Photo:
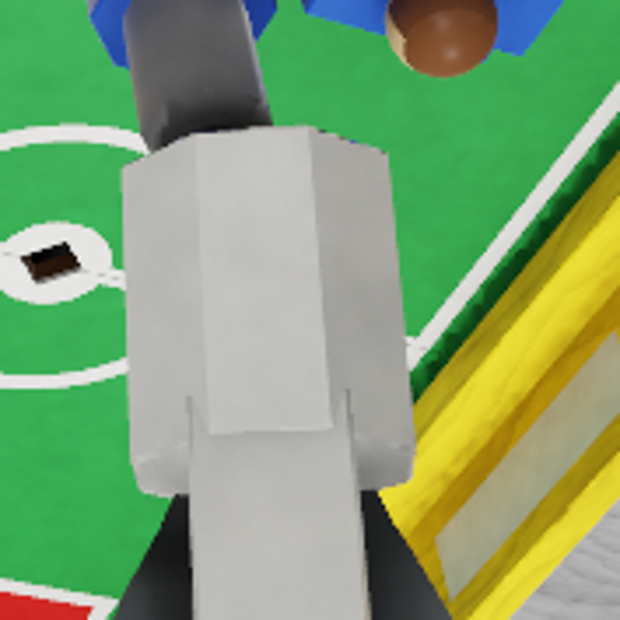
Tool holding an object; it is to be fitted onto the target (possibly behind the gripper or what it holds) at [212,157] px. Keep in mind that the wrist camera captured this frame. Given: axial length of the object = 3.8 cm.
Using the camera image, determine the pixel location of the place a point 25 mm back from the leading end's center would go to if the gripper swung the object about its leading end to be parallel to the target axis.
(332, 528)
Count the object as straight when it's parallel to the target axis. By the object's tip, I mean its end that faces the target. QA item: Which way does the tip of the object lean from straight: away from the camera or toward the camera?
The tip leans 20° toward the camera.
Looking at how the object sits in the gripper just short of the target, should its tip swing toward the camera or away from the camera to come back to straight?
Its tip should swing 20° away from the camera.
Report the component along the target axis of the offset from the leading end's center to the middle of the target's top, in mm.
4 mm
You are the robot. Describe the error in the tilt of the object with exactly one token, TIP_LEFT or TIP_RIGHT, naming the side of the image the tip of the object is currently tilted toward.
TIP_RIGHT
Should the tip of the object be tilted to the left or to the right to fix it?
The tip should be tilted to the left.
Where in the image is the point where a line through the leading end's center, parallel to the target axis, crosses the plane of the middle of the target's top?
(246, 133)
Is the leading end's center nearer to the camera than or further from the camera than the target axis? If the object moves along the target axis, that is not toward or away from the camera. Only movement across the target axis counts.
nearer
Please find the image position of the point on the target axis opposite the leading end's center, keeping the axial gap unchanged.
(221, 200)
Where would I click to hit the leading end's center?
(255, 176)
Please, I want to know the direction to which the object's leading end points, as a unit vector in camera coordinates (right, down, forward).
[-0.01, -0.85, 0.52]
